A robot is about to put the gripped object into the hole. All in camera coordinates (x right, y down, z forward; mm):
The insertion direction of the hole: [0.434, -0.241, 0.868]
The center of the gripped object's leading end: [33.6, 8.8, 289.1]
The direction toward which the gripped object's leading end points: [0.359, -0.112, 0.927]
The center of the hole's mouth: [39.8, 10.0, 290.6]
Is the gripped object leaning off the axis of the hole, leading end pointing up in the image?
no
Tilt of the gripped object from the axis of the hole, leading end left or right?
left
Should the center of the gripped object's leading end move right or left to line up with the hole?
right
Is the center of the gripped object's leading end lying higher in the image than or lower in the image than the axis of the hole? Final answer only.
higher
